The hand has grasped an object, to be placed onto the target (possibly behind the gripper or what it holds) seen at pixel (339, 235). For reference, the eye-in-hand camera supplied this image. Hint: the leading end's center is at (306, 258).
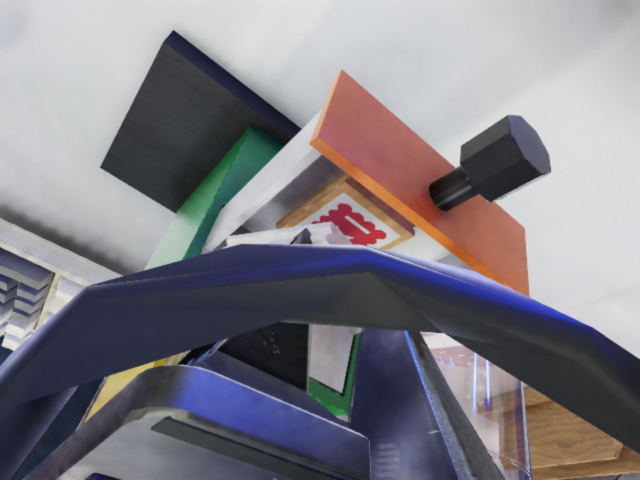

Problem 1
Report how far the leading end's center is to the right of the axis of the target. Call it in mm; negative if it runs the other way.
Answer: -8.2
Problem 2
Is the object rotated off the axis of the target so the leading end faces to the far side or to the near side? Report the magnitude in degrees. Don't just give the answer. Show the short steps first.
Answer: Leading end at (306, 258)
10 mm back along its center line: (295, 286)
If it were straight, that would be at (298, 285)
The difference has a component of 2.6 px to the far side
At about 1.77 px/mm, that's 2.6 / 1.77 = 1.5 mm
Its rear end leans asin(1.5 / 10) = 9° that way, so its leading end points to the near side
Answer: 9° to the near side
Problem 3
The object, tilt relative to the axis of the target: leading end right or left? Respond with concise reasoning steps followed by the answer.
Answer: Leading end at (306, 258)
10 mm back along its center line: (295, 286)
If it were straight, that would be at (298, 285)
The difference has a component of 2.1 px left
At about 3.39 px/mm, that's 2.1 / 3.39 = 0.6 mm
Its rear end leans asin(0.6 / 10) = 3° that way, so its leading end points right
Answer: Right
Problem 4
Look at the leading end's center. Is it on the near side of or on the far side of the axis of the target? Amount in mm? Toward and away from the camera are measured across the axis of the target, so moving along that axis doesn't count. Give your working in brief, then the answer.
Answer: Leading end at (306, 258), target at (339, 235)
Gap along the axis ≈ 19.5 mm
Pushed straight on, it lands at (320, 212)
Its miss has a component of 16.6 px to the near side
Scale that way ≈ 1.88 px/mm
Offset = 16.6 / 1.88 = 8.8 mm
Answer: 8.8 mm to the near side
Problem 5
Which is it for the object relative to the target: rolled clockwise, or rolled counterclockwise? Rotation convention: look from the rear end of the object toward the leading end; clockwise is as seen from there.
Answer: Clockwise
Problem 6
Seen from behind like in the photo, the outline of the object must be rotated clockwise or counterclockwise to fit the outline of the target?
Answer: counterclockwise
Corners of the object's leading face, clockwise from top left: (228, 235), (332, 220), (388, 282), (288, 285)
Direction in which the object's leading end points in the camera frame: [0.30, -0.82, 0.48]
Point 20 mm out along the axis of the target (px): (326, 281)
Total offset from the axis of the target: 12.0 mm
